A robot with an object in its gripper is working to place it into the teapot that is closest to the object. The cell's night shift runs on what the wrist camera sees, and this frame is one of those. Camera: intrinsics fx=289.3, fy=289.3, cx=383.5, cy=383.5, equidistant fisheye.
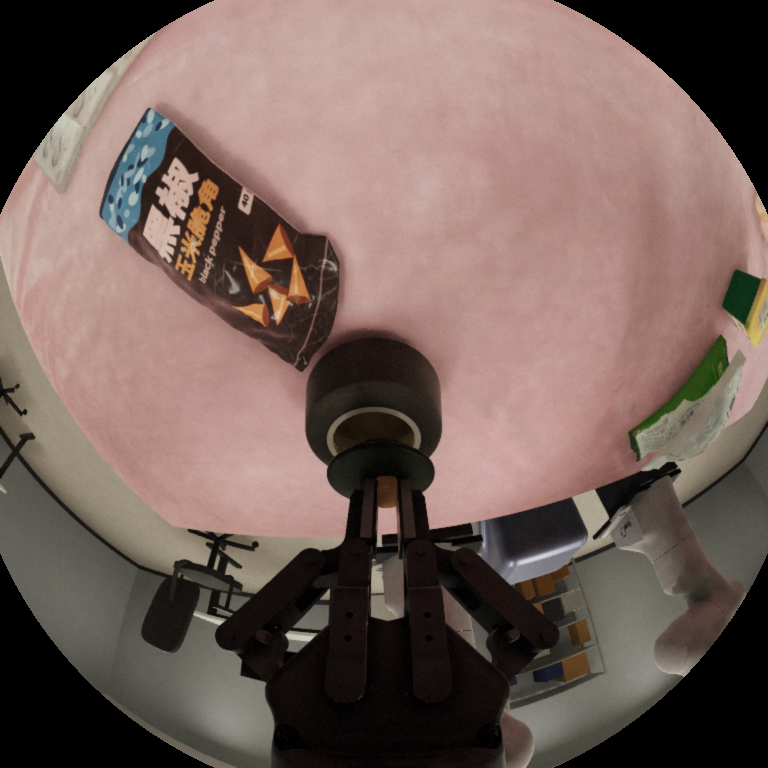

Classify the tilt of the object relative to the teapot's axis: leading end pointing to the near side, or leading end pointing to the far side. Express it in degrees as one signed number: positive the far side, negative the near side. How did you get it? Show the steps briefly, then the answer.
Leading end at (380, 460)
20 mm back along its center line: (381, 490)
If it were straight, that would be at (381, 489)
The difference has a component of 1.0 px to the far side
At about 1.02 px/mm, that's 1.0 / 1.02 = 1.0 mm
Its back end leans asin(1.0 / 20) = 3° that way, so its leading end points to the near side
So: -3

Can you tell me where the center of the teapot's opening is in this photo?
(373, 443)

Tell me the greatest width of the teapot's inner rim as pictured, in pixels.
82 px

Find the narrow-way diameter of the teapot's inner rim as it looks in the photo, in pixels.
56 px

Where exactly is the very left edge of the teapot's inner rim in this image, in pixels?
(332, 443)

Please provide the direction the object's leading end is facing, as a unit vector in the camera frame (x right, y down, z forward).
[-0.02, -0.62, 0.79]

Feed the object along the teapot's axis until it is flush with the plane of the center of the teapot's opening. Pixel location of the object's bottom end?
(379, 443)
